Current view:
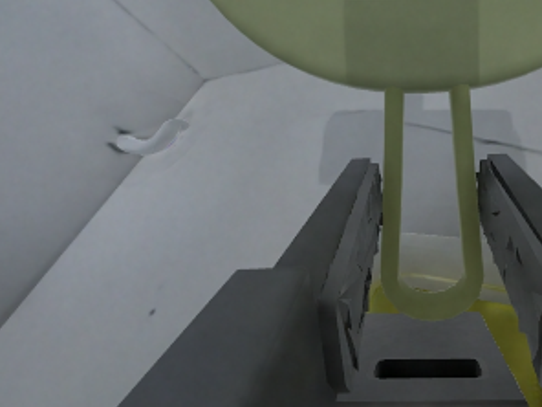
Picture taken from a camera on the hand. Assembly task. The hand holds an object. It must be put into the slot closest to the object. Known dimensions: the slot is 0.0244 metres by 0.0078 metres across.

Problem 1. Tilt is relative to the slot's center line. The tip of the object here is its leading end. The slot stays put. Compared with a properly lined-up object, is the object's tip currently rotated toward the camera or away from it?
The tip is rotated 14° away from the camera.

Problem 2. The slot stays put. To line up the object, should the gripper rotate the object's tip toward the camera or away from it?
Rotate the tip 14° toward the camera.

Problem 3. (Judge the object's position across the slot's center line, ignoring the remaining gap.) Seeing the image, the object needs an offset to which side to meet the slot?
The left
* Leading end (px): (432, 314)
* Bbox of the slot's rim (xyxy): [372, 358, 484, 378]
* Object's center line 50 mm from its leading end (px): (426, 101)
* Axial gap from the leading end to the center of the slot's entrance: 12 mm
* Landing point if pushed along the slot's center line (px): (434, 369)
